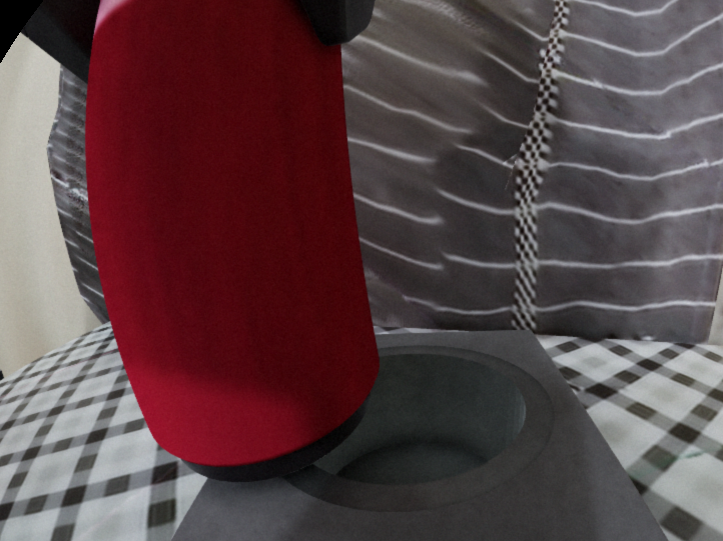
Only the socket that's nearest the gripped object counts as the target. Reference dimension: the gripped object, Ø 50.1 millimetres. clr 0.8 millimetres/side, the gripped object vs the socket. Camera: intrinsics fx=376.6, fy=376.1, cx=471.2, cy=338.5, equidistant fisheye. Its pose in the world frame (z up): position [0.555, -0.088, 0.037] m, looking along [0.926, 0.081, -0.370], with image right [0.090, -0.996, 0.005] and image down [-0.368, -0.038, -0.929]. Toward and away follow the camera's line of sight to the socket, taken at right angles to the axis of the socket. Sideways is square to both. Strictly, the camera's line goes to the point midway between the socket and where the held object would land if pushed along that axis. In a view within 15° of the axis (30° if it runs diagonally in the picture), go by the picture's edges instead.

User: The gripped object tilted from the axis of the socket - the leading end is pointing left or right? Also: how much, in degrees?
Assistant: Right, 2 degrees
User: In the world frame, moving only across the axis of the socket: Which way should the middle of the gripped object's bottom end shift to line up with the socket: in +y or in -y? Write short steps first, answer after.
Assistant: Move right ≈ 29.4 mm, along [0.48, -0.88, 0.00]
Move away from the camera ≈ -2.4 mm, along [0.88, 0.48, 0.00]
y: 29.4 × -0.88 + -2.4 × 0.48 = -27.0 mm
=> -y
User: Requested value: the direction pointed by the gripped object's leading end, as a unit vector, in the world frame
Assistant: [0.10, 0.01, -1.00]
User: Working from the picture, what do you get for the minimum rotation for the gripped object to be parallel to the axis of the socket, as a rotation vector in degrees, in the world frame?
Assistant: [0, 6, 0]
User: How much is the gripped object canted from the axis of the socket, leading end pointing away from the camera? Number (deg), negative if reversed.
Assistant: 5
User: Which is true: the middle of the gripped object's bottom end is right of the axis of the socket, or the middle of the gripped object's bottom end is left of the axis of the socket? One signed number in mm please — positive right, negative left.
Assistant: -29.4
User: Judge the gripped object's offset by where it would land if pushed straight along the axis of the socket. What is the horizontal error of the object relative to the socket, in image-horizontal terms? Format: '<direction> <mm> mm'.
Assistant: left 29.4 mm
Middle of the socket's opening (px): (405, 402)
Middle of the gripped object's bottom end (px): (268, 406)
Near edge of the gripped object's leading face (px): (266, 483)
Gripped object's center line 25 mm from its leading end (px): (237, 294)
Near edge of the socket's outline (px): (446, 478)
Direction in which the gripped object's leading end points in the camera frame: [0.00, 0.89, 0.46]
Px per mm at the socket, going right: 4.5
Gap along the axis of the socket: 3.1 mm
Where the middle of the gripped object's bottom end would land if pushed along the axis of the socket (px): (272, 419)
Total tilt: 6 degrees
